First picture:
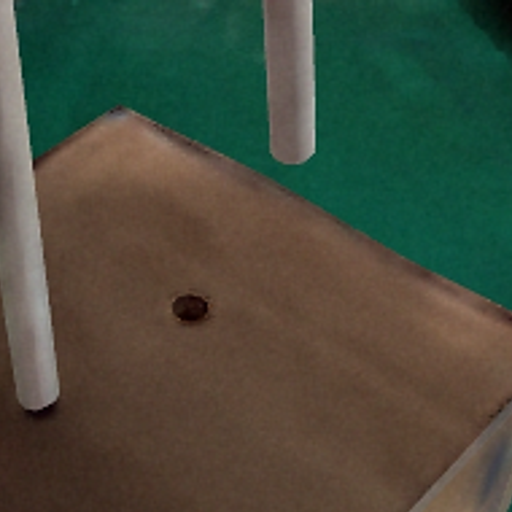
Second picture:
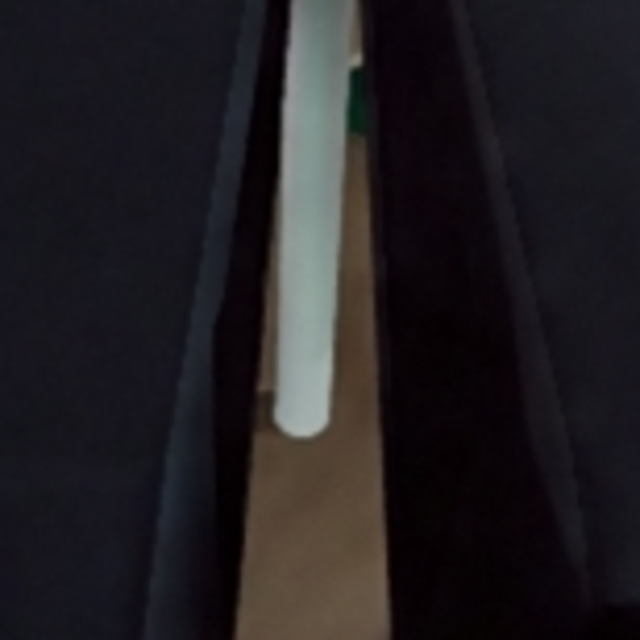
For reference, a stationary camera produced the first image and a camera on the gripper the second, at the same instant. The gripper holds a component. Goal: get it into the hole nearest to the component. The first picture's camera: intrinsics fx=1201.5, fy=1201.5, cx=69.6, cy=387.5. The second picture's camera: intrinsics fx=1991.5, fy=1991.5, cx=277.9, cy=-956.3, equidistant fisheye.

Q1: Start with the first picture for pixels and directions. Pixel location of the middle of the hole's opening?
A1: (189, 307)
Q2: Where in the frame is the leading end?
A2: (293, 155)
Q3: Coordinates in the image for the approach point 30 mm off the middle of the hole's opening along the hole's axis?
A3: (201, 102)
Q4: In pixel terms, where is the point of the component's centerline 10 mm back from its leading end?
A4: (290, 75)
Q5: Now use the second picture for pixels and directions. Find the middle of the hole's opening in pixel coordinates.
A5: (268, 409)
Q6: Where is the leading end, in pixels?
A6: (301, 418)
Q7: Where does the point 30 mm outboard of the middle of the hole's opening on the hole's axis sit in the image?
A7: (269, 292)
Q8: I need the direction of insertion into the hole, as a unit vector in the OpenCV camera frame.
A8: [-0.01, 0.88, 0.48]
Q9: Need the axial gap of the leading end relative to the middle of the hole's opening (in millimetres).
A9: 22.3
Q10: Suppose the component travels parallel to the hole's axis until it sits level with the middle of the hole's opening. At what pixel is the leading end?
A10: (298, 494)
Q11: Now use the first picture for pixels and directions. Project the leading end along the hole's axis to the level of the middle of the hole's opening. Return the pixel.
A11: (273, 300)
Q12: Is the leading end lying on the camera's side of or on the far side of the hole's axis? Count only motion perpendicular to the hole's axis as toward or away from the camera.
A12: far side
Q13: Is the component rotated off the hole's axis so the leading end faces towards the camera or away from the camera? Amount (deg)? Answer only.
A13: 1 degree towards
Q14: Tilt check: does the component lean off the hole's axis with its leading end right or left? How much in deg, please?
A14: 8 degrees right
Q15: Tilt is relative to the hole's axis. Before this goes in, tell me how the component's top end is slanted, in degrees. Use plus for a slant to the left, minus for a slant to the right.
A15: +8°
